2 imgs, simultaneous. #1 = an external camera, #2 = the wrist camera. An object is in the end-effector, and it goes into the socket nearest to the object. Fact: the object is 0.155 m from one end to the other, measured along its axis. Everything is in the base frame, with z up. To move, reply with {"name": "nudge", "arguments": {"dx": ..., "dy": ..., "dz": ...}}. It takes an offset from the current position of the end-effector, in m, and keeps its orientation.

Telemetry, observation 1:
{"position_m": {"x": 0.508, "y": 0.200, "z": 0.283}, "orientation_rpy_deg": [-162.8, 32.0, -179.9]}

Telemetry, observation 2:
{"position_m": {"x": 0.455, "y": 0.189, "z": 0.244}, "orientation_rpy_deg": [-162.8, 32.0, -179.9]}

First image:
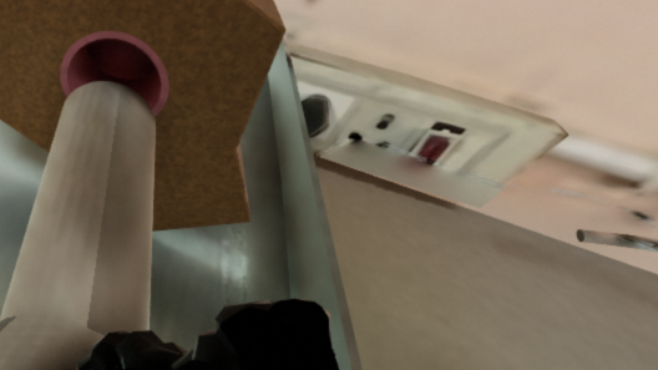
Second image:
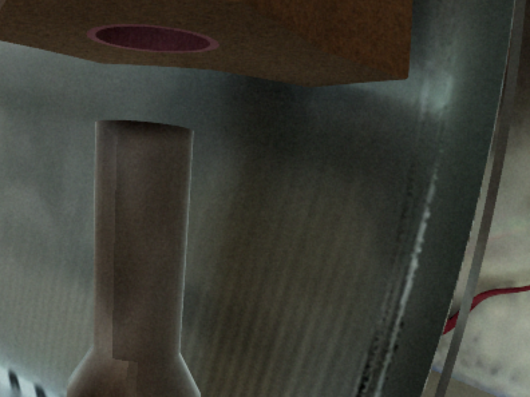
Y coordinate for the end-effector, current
0.189
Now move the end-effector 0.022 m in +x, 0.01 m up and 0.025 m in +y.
{"name": "nudge", "arguments": {"dx": 0.022, "dy": 0.025, "dz": 0.010}}
